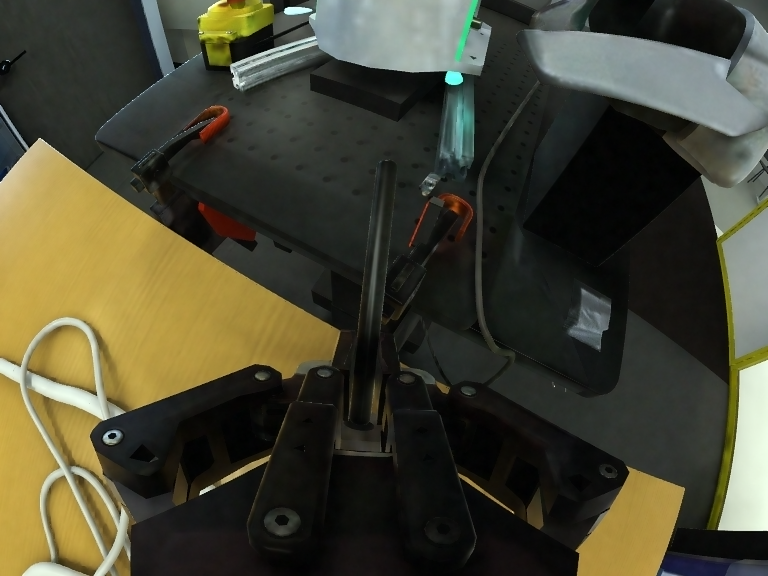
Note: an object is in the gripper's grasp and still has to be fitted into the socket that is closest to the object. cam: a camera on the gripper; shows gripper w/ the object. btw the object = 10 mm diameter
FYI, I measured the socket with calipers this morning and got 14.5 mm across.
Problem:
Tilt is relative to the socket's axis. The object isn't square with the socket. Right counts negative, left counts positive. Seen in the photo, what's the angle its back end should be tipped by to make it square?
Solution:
-3°
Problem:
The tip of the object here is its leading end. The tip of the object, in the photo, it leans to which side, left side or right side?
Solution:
right
